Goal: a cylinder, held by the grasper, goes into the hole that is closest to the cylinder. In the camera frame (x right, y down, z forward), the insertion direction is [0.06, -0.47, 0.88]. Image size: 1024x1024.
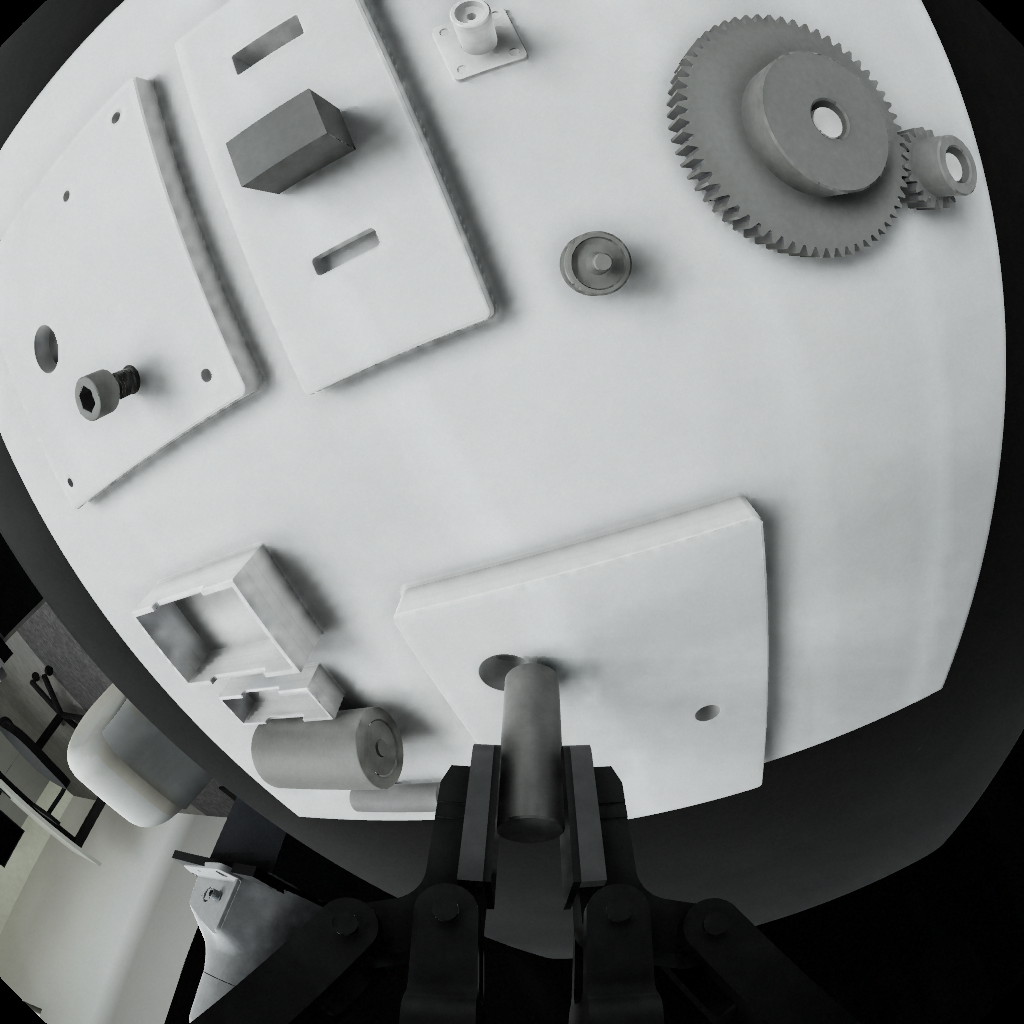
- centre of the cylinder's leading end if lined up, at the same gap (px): (505, 682)
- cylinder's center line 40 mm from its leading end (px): (530, 798)
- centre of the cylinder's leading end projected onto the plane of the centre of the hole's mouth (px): (532, 671)
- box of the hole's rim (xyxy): [479, 654, 534, 691]
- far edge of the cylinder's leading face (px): (530, 697)
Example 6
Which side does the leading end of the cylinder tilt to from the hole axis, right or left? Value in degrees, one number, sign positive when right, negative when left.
-1
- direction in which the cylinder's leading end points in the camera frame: [0.04, -0.46, 0.89]
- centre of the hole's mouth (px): (506, 673)
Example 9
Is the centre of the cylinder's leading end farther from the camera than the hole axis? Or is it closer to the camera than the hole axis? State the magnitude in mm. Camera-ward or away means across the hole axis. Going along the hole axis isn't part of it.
closer, 1.8 mm
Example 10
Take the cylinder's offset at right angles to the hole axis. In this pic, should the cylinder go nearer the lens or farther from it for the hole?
Farther
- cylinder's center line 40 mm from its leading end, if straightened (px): (526, 799)
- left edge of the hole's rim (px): (478, 671)
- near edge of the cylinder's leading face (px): (533, 661)
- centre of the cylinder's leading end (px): (531, 680)
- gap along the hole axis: 3.7 mm
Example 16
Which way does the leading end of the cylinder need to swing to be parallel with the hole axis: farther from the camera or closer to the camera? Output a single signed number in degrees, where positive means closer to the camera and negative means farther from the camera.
1
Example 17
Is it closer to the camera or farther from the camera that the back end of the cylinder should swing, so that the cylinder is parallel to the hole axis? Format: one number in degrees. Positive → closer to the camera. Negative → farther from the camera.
-1
